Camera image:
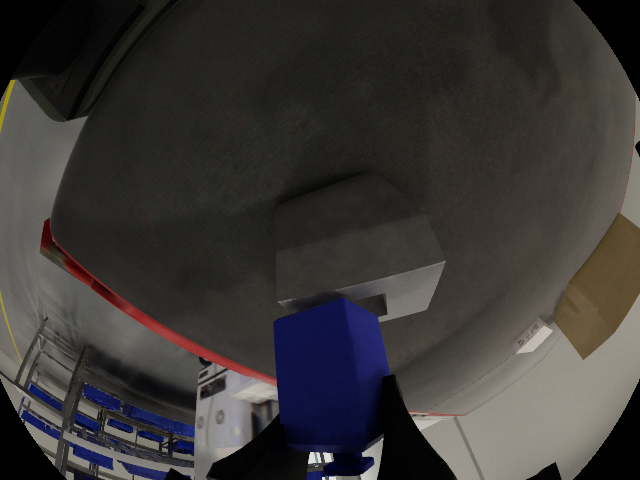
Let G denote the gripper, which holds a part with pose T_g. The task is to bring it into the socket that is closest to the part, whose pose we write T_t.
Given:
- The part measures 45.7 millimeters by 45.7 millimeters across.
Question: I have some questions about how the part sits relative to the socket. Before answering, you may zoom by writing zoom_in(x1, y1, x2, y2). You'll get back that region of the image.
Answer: zoom_in(160, 190, 440, 470)
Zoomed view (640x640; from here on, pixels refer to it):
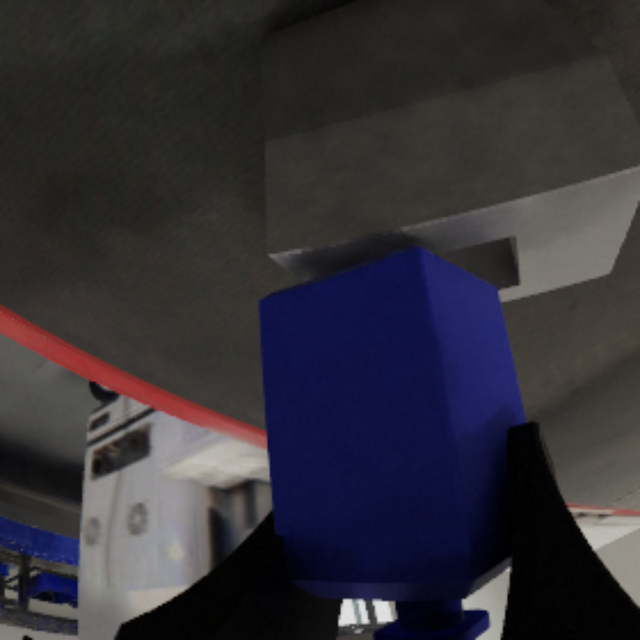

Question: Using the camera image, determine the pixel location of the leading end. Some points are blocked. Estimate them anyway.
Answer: [383, 290]

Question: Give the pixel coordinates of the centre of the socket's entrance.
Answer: [438, 282]

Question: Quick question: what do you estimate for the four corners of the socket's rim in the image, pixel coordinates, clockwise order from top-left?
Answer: [334, 275], [515, 235], [520, 284], [380, 315]

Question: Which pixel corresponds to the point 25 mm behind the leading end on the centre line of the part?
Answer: [396, 384]

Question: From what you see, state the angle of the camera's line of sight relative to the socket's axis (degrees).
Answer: 72.8

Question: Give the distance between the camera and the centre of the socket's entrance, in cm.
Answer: 16.2 cm

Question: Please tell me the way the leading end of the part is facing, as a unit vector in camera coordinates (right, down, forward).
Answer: [-0.12, -0.79, 0.60]

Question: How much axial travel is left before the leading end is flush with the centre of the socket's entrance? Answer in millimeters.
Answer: 5.4 mm

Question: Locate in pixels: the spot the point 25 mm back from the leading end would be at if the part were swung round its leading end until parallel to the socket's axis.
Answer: [395, 385]

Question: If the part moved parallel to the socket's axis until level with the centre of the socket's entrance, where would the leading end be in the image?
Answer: [380, 270]

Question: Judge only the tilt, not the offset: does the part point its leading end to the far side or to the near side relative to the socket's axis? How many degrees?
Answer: 1.0 deg to the far side

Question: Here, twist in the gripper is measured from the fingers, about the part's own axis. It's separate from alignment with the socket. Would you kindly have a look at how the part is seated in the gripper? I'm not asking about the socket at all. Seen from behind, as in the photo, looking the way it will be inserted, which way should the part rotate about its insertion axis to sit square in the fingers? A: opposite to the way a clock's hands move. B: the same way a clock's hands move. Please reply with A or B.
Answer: B

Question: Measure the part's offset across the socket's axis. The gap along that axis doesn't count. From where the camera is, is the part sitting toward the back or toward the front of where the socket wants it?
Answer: front

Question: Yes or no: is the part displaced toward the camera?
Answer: Yes

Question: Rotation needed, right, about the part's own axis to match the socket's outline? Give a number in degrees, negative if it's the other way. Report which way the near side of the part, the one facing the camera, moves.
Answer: +17.6
